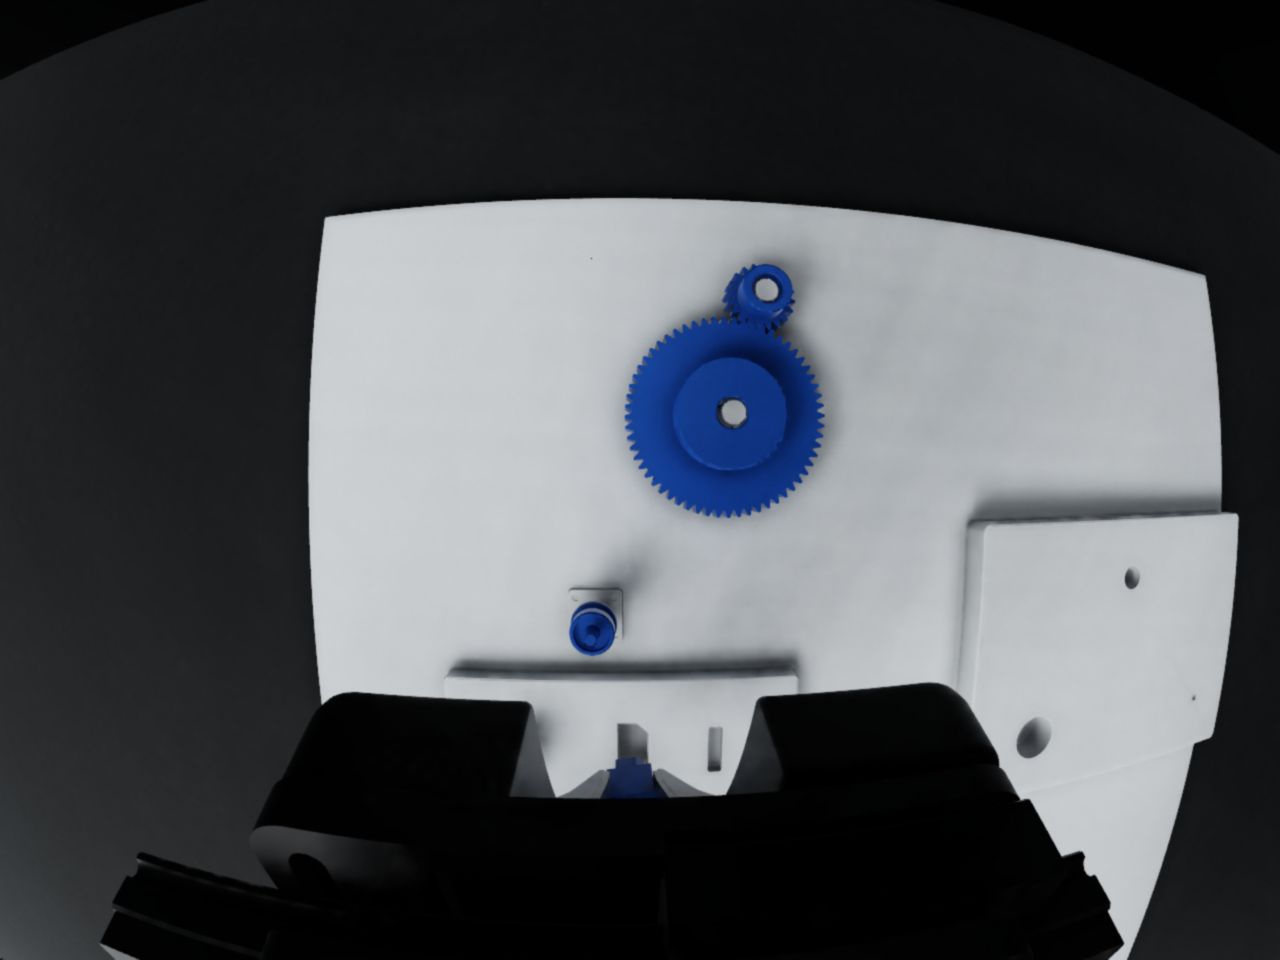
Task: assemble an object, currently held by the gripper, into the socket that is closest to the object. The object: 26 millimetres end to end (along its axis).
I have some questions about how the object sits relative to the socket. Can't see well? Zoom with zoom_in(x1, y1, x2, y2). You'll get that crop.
zoom_in(550, 680, 710, 840)
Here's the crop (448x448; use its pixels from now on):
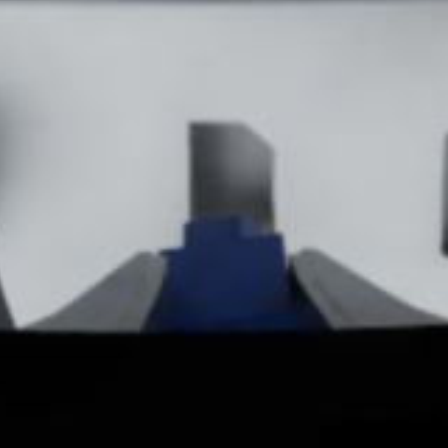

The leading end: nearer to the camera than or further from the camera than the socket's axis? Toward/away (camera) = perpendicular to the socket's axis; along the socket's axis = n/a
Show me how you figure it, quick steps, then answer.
Leading end at [235, 287], socket at [232, 194]
Gap along the axis ≈ 29.7 mm
Pushed straight in, it lands at [230, 175]
Its miss has a component of 18.5 px nearer to the camera
Scale that way ≈ 7.63 px/mm
Offset = 18.5 / 7.63 = 2.4 mm
So: Nearer

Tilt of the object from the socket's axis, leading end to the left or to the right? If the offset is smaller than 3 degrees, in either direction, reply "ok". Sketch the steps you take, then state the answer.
Leading end at [235, 287]
10 mm back along its center line: [237, 333]
If it were straight, that would be at [236, 332]
The difference has a component of 0.5 px to the right
At about 10.38 px/mm, that's 0.5 / 10.38 = 0.0 mm
Its tail end leans asin(0.0 / 10) = 0° that way
So: ok

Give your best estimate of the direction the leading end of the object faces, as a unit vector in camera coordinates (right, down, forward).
[-0.03, -0.01, 1.00]
